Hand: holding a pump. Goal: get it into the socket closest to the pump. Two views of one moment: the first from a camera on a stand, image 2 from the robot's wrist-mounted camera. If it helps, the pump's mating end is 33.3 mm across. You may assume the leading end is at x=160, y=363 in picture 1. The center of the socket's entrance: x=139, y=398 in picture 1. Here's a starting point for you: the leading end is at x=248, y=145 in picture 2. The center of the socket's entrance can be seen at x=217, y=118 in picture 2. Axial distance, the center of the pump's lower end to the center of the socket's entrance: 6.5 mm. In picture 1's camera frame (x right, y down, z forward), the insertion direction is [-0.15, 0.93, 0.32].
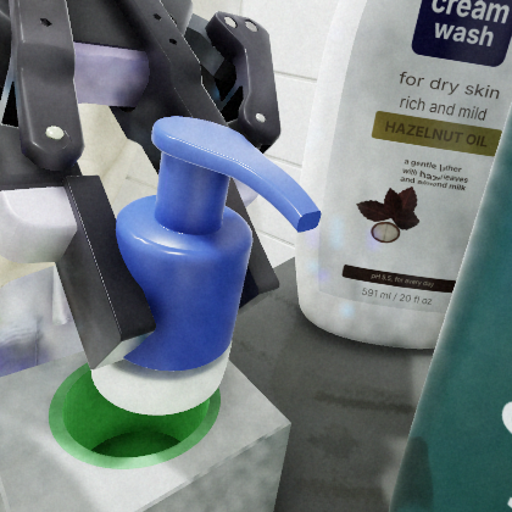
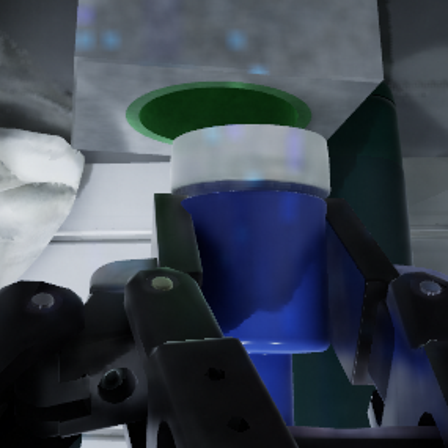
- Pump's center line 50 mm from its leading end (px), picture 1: x=189, y=185
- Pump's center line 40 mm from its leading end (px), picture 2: x=252, y=339
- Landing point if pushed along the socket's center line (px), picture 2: x=248, y=117
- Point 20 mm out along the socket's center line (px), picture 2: x=218, y=207
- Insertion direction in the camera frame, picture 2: [0.03, -0.93, 0.36]
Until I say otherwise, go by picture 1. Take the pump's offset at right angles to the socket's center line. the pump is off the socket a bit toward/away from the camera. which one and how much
away, 5 mm
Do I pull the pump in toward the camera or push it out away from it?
Pull it in toward the camera, 5 mm.
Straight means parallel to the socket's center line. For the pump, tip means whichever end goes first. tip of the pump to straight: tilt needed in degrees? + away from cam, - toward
-3.7°
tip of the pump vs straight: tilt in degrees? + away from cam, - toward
+3.7°
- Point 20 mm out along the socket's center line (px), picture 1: x=143, y=330
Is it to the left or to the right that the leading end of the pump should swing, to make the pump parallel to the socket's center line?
Right
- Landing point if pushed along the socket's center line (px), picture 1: x=158, y=383
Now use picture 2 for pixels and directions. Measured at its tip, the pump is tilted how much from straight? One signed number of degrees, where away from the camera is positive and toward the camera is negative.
-5.1°
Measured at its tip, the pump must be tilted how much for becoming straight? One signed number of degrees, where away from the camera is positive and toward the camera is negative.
+5.1°
